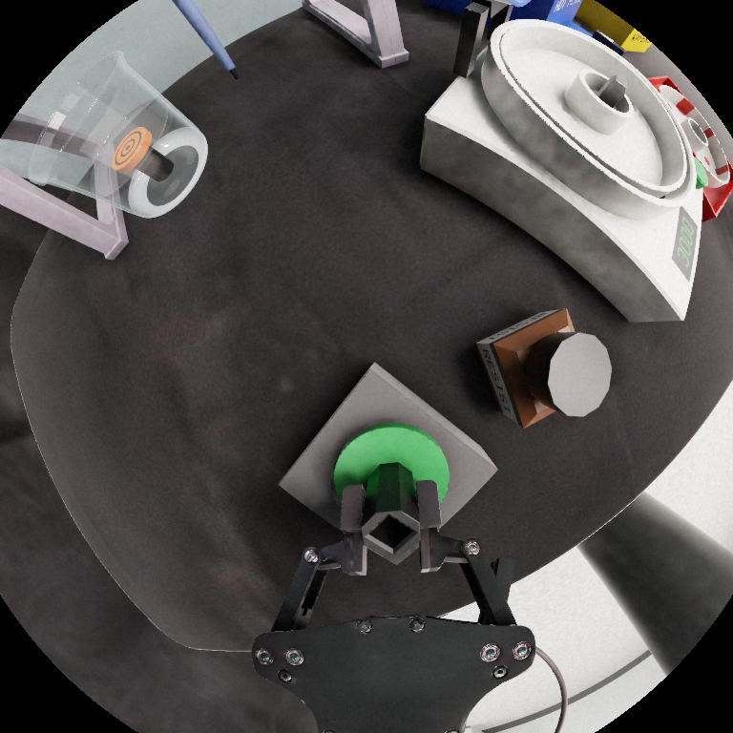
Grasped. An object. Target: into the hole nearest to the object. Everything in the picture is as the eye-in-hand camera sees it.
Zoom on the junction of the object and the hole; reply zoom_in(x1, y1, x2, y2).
zoom_in(260, 310, 500, 550)
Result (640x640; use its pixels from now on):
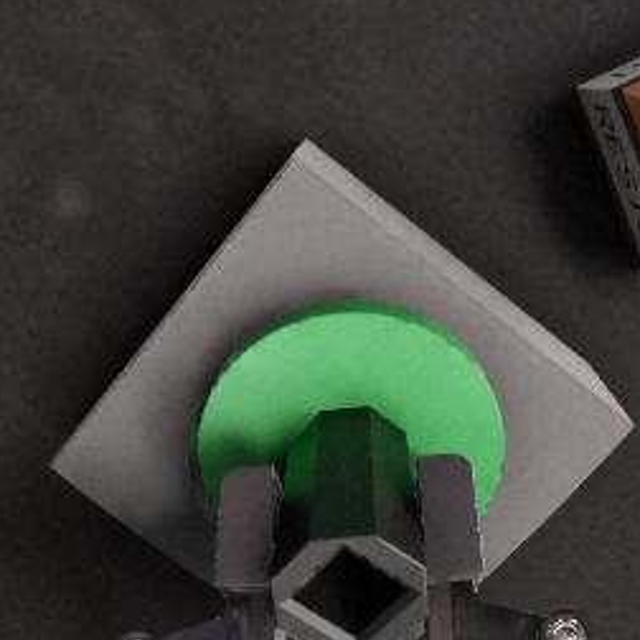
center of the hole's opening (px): [333, 471]
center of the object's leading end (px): [350, 438]
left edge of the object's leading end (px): [204, 429]
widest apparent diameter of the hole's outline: 289 px
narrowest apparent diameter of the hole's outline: 250 px
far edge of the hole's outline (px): [325, 586]
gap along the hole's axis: 0.4 cm
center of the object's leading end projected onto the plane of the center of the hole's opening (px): [351, 429]
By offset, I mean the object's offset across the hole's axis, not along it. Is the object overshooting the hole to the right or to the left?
right
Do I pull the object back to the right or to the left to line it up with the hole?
left
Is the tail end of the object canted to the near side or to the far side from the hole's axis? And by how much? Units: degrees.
1° to the far side
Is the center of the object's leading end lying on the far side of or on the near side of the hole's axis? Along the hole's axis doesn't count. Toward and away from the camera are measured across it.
near side
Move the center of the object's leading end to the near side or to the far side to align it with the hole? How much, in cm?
0.9 cm to the far side
